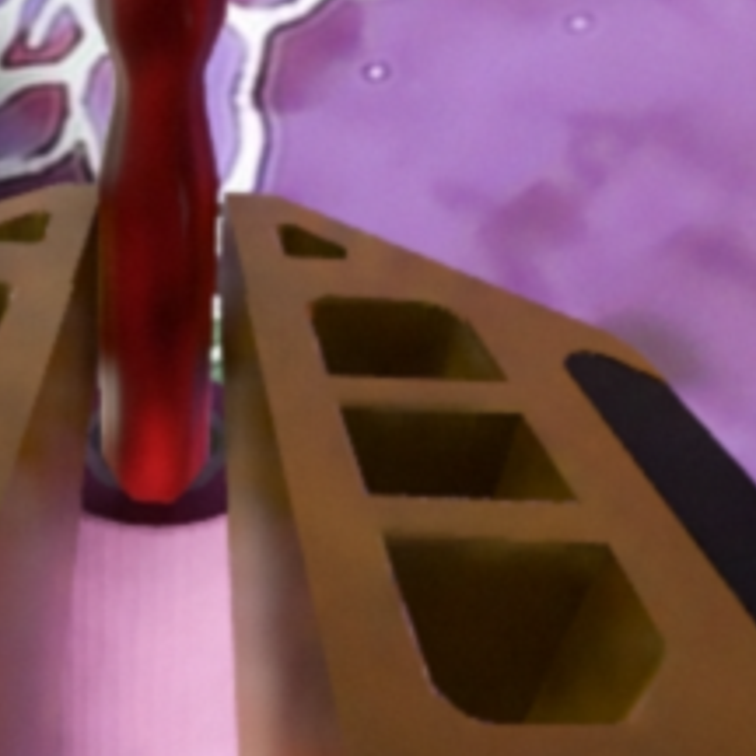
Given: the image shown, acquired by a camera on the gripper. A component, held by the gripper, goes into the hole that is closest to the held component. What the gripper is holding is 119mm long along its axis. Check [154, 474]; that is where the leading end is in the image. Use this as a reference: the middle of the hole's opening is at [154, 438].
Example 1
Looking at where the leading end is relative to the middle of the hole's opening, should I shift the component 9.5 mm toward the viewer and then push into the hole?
No. That move goes the wrong way. Swing the component's rear end 11° away from the viewer, pivoting on its leading end. Move the component 9.5 mm away from the viewer. Then guide it straight in.
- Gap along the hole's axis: 2.6 mm
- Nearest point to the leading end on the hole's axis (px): [155, 418]
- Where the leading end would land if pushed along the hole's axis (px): [154, 497]
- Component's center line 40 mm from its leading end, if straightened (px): [161, 103]
